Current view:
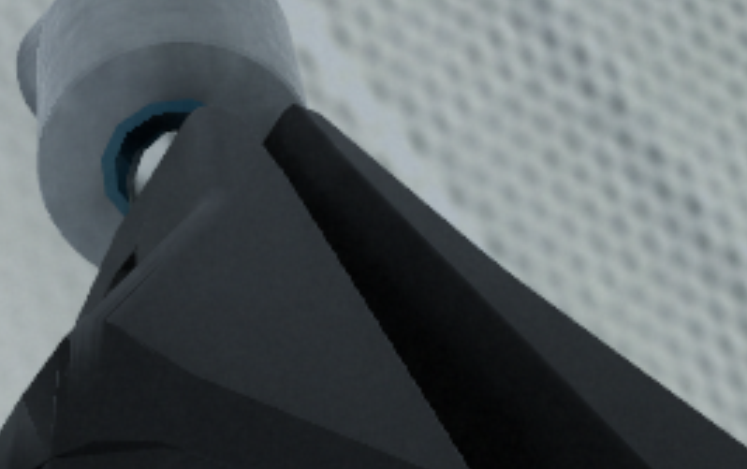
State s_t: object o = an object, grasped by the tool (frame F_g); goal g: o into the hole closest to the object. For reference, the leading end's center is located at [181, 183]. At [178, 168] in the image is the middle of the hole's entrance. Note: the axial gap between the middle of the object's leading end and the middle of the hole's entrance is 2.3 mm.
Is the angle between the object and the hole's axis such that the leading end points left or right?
left
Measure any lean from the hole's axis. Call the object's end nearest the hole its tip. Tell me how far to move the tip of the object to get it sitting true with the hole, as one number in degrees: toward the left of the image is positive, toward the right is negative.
-15°
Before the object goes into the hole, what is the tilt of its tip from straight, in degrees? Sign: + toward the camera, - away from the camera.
-23°
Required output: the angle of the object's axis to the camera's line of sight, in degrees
16
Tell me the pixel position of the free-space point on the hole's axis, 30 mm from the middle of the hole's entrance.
[202, 365]
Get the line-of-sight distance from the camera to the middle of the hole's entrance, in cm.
18.8 cm
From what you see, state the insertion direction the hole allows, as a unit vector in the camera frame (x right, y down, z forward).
[-0.04, -0.44, 0.90]
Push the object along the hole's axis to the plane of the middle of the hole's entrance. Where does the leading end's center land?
[179, 170]
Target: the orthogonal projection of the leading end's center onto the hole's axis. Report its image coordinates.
[179, 181]
